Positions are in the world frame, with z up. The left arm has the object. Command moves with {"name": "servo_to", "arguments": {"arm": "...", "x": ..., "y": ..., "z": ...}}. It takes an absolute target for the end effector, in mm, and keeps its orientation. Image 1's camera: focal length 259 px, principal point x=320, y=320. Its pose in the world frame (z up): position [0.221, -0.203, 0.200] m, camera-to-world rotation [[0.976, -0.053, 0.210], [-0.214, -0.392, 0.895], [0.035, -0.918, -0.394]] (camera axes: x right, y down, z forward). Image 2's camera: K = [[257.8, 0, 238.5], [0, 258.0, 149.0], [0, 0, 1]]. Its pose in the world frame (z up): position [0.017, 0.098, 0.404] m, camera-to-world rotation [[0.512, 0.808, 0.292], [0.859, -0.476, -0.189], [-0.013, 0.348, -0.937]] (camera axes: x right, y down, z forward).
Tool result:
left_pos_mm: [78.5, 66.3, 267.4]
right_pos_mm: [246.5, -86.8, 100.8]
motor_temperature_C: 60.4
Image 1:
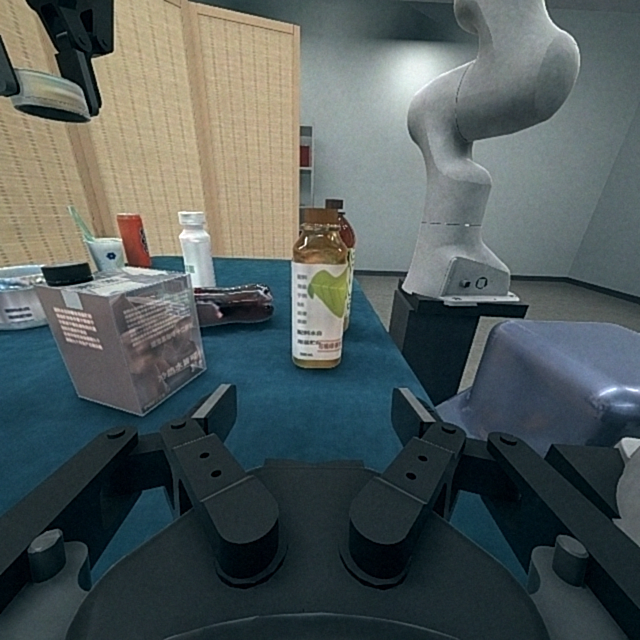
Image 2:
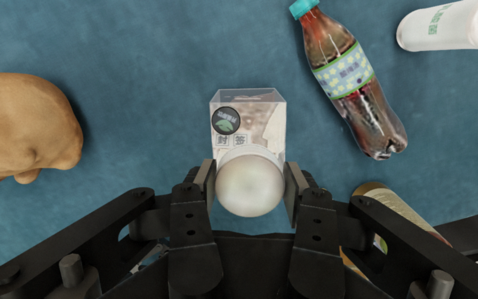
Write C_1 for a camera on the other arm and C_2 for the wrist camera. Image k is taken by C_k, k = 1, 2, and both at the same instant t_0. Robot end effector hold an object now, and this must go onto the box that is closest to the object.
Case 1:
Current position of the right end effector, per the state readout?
[246.5, -86.8, 100.8]
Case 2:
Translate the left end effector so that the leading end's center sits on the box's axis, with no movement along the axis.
{"name": "servo_to", "arguments": {"arm": "left", "x": 94.1, "y": 60.0, "z": 267.4}}
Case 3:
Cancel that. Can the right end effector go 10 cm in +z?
{"name": "servo_to", "arguments": {"arm": "right", "x": 246.5, "y": -86.8, "z": 200.8}}
